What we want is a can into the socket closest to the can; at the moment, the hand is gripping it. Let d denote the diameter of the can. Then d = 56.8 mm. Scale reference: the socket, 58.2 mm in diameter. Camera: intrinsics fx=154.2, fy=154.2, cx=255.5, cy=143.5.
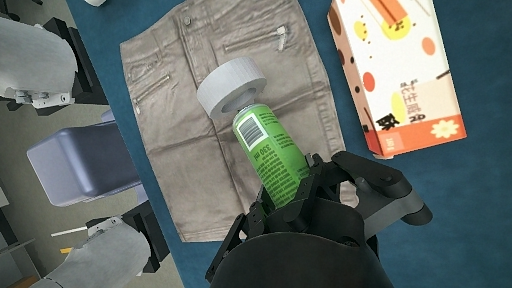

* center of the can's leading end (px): (248, 115)
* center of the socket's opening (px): (239, 100)
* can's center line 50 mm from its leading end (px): (267, 144)
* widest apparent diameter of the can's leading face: 35 px
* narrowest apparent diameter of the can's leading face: 19 px
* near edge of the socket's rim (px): (235, 95)
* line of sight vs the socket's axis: 74.7°
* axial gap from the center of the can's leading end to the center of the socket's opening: 2.6 cm
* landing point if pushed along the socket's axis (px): (238, 99)
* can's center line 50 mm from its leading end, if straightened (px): (268, 146)
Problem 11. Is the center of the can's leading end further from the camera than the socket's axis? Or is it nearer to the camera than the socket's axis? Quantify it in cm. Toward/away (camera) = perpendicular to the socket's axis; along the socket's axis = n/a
Unclear from this view: probably between 1.6 cm nearer and 0.6 cm further. A closer look or another angle would help.
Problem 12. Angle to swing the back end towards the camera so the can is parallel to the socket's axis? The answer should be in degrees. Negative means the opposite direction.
-23.5
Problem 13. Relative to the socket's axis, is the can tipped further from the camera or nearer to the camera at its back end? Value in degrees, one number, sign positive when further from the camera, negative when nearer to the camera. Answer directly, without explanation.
-23.5
